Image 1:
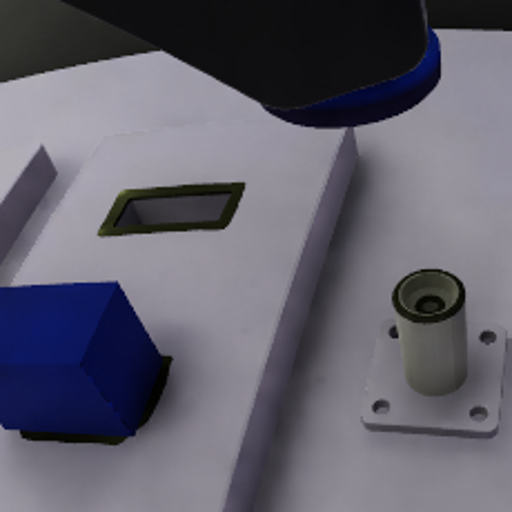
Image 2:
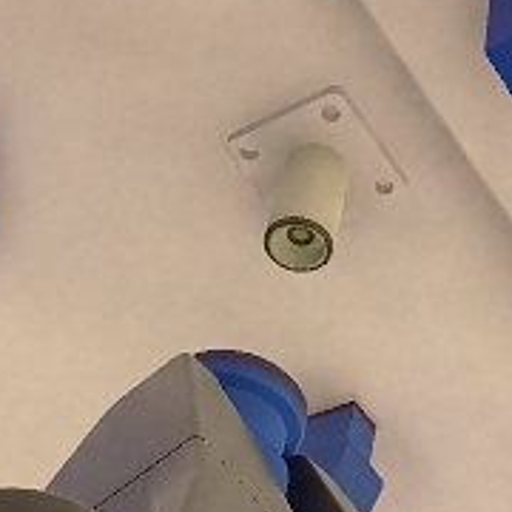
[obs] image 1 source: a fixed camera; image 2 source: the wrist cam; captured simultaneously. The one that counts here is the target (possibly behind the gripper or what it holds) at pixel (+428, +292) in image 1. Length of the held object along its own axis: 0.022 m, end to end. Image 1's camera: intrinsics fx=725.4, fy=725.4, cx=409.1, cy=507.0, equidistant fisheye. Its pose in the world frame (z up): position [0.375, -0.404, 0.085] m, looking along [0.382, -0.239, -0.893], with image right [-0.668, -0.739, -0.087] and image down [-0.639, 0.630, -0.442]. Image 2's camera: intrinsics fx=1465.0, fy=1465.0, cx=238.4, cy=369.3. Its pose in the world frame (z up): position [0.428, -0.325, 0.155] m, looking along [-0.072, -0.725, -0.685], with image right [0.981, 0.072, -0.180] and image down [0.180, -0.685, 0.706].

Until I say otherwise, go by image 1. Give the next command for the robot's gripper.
Shift the held object 5 mm right and 6 mm to the far side. Then push it straight on.
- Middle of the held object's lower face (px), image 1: [348, 81]
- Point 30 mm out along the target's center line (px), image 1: [403, 60]
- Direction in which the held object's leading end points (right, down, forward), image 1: [0.08, 0.43, 0.90]
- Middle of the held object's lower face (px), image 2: [238, 396]
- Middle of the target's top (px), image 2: [297, 247]
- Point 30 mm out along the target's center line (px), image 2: [254, 433]
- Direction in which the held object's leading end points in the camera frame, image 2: [0.19, -0.70, 0.68]
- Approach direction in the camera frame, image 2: [0.18, -0.71, 0.69]
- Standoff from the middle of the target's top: 32 mm
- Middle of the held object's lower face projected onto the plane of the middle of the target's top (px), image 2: [287, 197]
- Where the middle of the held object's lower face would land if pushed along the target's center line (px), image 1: [392, 336]
